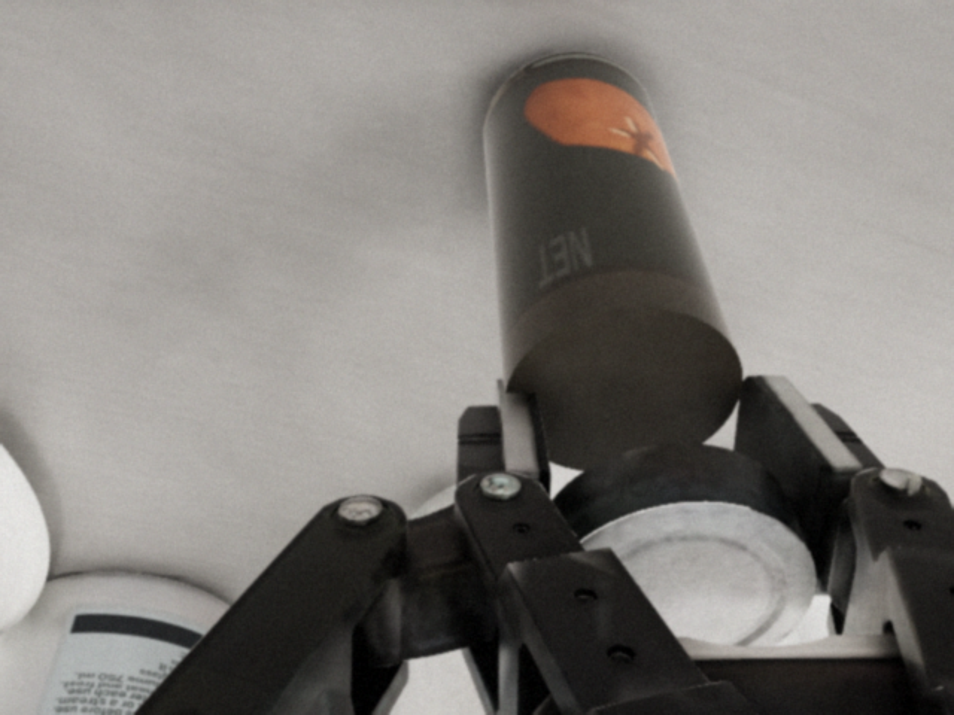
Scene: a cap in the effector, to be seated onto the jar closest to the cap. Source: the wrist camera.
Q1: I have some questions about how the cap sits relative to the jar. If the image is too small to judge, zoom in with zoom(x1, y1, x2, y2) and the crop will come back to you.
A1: zoom(330, 145, 900, 715)
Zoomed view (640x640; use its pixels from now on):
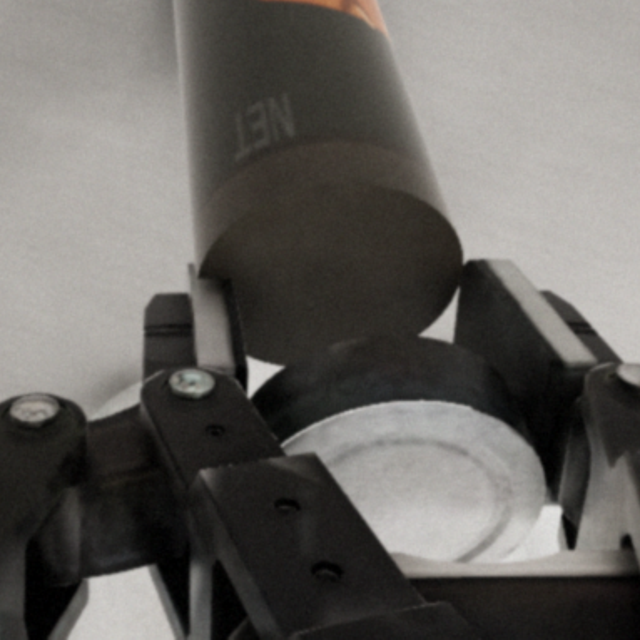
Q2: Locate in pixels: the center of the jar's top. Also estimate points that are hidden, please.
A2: (328, 284)
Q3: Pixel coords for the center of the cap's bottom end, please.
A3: (372, 440)
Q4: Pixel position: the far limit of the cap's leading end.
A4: (390, 526)
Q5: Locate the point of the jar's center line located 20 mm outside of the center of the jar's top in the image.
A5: (350, 390)
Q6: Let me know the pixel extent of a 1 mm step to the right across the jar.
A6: 6.7
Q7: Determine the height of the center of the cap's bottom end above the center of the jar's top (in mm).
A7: 22
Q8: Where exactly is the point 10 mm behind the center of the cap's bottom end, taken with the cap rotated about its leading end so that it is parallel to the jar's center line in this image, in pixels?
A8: (386, 502)
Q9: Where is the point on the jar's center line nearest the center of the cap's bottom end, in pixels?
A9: (353, 402)
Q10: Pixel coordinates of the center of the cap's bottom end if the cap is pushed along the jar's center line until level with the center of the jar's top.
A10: (347, 322)
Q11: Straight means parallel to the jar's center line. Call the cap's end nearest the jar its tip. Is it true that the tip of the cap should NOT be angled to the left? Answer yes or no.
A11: yes
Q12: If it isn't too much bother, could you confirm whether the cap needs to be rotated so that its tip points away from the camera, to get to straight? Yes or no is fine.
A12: No
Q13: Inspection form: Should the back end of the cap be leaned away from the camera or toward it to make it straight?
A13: The back end should be leaned 7° away from the camera.
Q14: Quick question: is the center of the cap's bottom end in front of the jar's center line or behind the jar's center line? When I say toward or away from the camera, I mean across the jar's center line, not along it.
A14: behind
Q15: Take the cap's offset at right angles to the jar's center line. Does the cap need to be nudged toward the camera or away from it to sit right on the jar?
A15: Toward it
